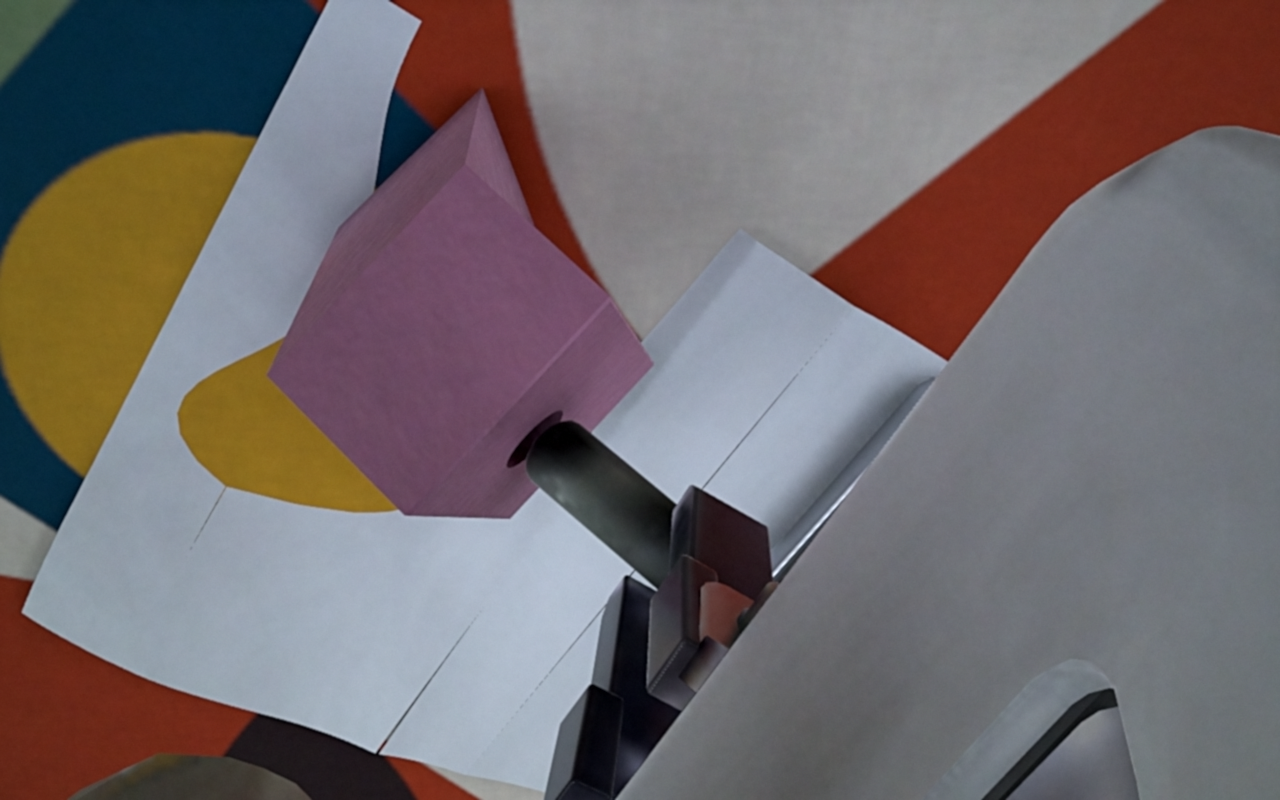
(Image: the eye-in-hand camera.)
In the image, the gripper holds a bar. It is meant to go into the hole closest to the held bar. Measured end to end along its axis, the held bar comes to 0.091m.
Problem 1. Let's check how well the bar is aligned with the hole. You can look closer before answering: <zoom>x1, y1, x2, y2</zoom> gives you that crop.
<zoom>470, 370, 700, 600</zoom>
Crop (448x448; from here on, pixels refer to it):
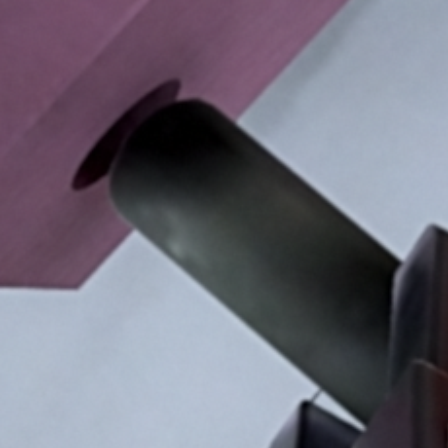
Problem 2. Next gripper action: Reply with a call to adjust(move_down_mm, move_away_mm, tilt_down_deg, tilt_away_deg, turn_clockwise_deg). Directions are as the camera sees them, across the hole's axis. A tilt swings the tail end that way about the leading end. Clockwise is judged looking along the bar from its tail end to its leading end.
adjust(0.7, 1.7, 3, 6, 0)
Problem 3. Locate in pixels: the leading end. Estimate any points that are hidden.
(135, 133)
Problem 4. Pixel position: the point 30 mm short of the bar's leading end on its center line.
(348, 313)
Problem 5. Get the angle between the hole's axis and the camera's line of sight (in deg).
77 degrees
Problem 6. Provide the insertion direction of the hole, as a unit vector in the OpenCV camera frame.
[-0.72, -0.67, 0.17]
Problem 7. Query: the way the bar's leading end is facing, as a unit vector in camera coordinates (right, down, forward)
[-0.75, -0.60, 0.27]
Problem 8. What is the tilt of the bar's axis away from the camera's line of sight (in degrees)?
72 degrees
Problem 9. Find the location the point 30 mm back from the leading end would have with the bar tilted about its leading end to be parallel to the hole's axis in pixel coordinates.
(339, 329)
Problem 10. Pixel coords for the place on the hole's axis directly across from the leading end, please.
(133, 141)
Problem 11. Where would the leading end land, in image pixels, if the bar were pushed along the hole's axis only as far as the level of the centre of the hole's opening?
(129, 127)
